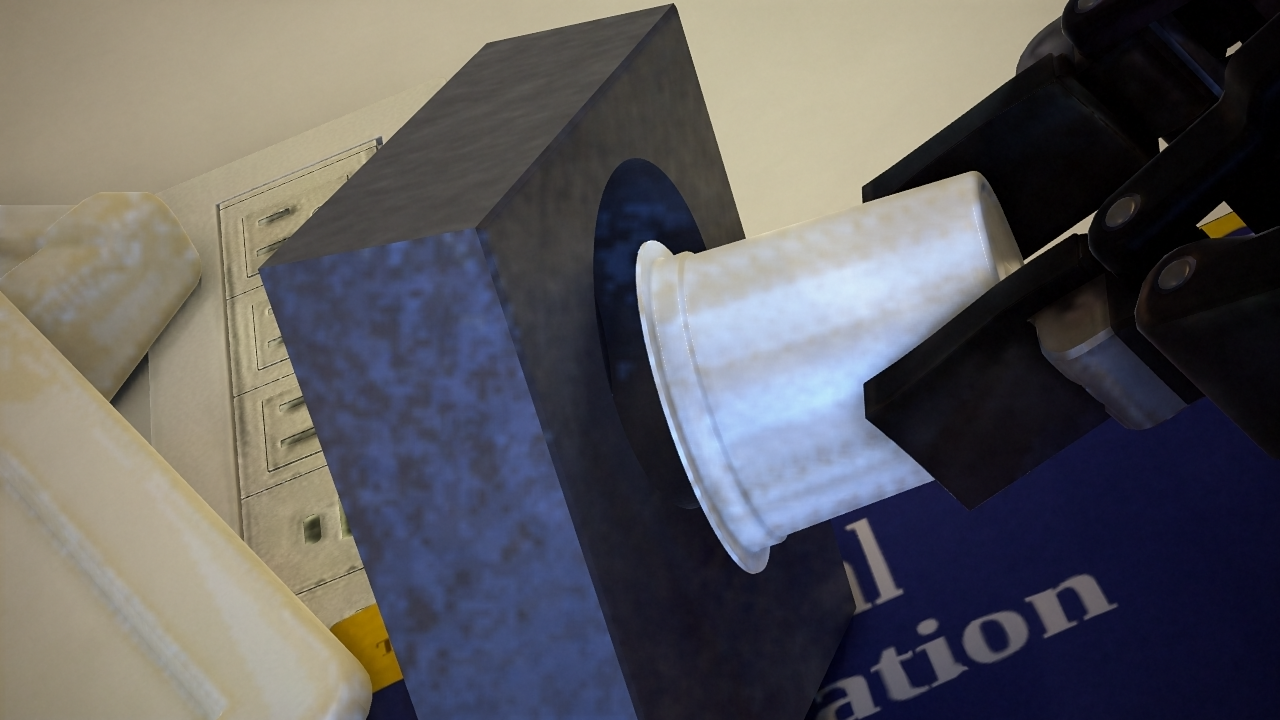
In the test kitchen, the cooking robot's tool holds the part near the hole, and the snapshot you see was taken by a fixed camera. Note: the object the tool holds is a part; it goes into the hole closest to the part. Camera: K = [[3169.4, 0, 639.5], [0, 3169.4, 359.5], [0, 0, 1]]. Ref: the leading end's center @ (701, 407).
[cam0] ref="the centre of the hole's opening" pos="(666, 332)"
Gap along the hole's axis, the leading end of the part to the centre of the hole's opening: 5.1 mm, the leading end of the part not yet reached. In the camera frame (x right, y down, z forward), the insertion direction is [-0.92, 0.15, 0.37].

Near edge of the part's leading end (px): (662, 412)
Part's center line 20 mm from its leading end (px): (837, 363)
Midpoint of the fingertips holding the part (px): (900, 344)
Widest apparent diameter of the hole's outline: 355 px
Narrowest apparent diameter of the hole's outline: 127 px
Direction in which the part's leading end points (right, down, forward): [-0.92, 0.31, 0.23]
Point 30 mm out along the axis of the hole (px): (867, 298)
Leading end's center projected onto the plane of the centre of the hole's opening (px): (667, 412)
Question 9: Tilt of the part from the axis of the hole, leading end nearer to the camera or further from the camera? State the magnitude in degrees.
8 degrees nearer
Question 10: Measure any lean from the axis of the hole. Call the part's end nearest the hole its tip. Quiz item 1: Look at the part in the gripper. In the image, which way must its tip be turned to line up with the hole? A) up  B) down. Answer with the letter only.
A
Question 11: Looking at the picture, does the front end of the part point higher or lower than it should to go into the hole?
lower
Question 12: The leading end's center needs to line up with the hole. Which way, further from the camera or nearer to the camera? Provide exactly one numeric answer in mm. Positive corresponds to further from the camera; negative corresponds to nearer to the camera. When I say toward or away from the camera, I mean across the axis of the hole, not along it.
4.4
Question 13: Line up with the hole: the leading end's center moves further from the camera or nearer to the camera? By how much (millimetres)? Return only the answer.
4.4 mm further
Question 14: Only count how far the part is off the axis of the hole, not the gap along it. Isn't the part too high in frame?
No
